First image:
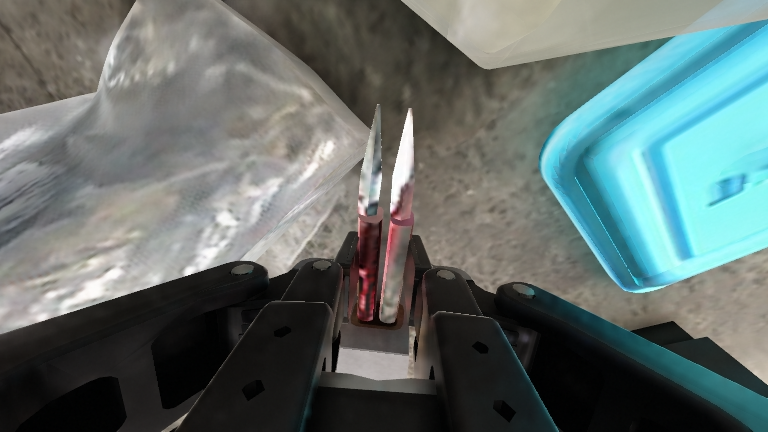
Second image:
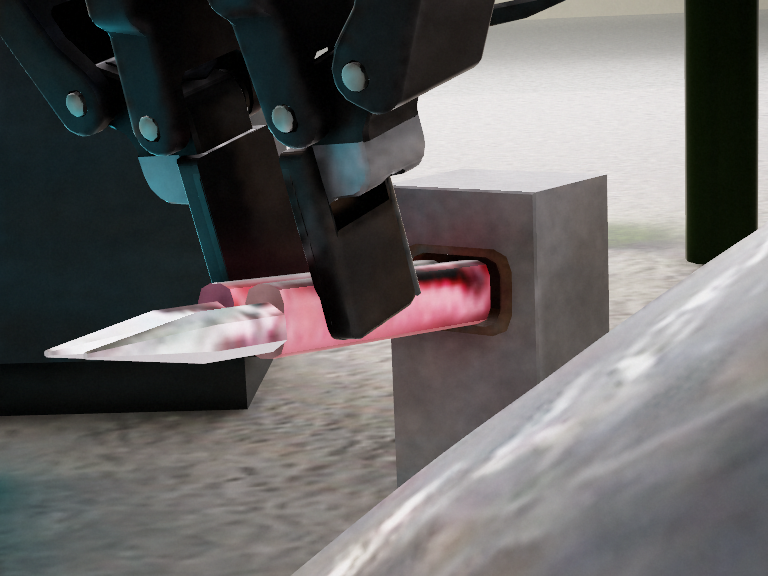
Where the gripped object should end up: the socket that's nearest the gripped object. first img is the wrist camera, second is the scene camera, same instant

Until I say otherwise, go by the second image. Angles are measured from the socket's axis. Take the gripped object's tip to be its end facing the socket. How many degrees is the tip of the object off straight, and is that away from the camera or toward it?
2°, toward the camera
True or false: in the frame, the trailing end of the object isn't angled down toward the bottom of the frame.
True
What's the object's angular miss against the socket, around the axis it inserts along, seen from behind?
4 degrees counterclockwise
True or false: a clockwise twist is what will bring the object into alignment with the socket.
True
